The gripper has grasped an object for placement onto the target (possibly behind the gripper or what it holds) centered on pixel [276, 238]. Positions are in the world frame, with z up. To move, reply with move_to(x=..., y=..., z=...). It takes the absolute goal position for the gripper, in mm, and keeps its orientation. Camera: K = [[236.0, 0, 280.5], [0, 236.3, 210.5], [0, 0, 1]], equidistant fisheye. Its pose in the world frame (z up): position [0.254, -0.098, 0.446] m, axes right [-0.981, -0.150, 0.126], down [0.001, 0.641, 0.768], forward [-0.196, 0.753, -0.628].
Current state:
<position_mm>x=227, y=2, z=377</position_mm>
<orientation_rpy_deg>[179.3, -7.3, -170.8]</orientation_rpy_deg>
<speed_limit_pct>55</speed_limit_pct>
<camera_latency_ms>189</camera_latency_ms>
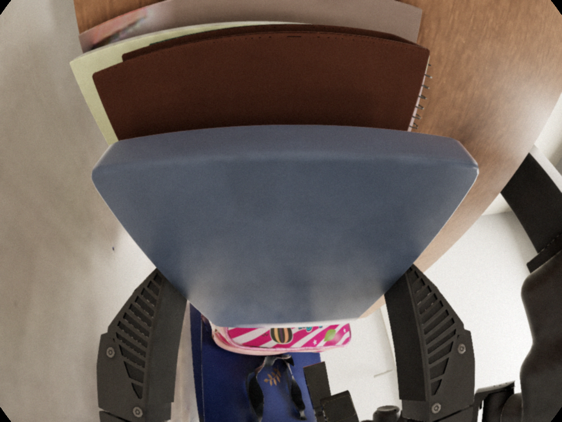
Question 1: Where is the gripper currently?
x=227, y=2, z=377
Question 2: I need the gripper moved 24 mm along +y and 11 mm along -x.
move_to(x=216, y=26, z=377)
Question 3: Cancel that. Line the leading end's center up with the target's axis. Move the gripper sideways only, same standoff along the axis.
move_to(x=229, y=6, z=377)
